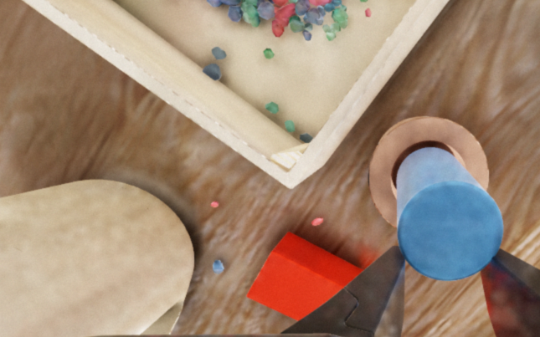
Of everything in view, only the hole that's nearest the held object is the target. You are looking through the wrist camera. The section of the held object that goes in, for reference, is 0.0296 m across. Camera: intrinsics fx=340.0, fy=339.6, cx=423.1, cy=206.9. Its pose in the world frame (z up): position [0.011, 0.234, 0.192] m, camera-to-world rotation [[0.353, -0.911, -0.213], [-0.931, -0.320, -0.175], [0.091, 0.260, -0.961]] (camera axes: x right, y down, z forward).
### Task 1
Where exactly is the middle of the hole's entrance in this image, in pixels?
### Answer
(429, 179)
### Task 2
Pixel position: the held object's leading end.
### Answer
(430, 180)
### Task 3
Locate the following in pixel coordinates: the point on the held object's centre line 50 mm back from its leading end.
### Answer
(446, 220)
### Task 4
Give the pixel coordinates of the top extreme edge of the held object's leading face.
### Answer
(430, 146)
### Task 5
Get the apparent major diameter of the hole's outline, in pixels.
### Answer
77 px
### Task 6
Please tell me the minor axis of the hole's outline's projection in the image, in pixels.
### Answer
75 px
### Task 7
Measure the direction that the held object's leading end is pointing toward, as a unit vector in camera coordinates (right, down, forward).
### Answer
[-0.08, -0.31, 0.95]
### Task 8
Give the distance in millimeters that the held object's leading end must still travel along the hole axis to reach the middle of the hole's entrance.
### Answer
Can't tell exactly from nearly end-on: probably 0 to 15 mm. A side view would help.
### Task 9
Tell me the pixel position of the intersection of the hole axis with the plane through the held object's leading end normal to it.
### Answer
(430, 181)
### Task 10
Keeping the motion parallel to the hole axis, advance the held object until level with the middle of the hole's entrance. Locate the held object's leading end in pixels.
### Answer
(429, 178)
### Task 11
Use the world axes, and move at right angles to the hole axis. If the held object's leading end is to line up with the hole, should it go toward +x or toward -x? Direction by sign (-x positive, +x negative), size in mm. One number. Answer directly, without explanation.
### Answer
0.3
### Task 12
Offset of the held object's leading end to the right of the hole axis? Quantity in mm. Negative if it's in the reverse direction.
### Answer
-0.2
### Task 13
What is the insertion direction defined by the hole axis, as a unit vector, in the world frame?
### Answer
[0.00, 0.00, -1.00]
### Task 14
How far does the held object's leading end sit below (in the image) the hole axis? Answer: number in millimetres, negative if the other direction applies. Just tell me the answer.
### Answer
-0.4
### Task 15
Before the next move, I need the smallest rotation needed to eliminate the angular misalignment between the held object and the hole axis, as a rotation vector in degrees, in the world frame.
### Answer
[-1, 3, 0]
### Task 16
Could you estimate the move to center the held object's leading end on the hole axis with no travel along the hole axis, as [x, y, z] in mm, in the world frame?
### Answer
[-0.3, -0.3, 0.0]
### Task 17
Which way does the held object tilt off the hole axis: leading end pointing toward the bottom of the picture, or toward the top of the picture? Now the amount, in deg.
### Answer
Up, 3°
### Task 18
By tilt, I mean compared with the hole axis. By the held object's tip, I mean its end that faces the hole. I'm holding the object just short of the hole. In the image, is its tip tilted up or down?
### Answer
Up
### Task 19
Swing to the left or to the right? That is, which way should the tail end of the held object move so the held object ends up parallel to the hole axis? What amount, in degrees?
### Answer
Right, 1°
